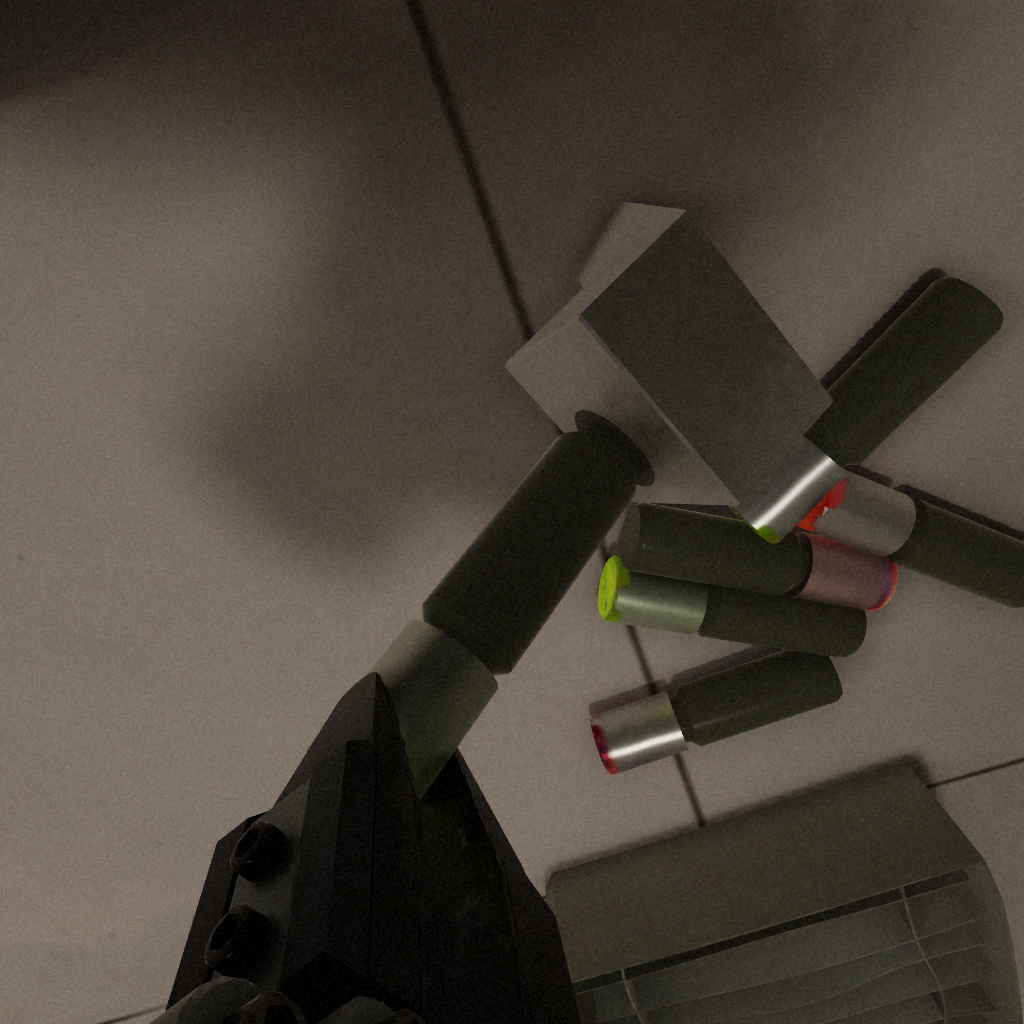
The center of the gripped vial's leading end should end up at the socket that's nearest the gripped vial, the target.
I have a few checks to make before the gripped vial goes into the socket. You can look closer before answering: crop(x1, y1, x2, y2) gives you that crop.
crop(440, 300, 940, 800)
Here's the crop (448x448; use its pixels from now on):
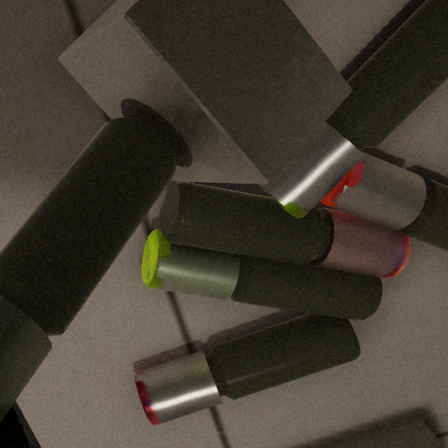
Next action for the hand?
Tilt the gripped vial's tail end 6 degrees to the left and 16 degrees further from the camera, pivoting on its leading end. Move the gripped vial 1.6 mm nearer to the camera. Then guide it straight in.
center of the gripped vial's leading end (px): (141, 145)
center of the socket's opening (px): (155, 133)
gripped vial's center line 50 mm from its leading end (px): (13, 315)
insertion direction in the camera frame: [0.69, -0.70, 0.18]
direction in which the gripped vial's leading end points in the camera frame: [0.56, -0.70, 0.44]
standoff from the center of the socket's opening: 3.9 mm
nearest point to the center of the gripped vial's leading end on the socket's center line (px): (144, 145)
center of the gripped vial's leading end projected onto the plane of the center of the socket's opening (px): (152, 134)
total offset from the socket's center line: 1.7 mm
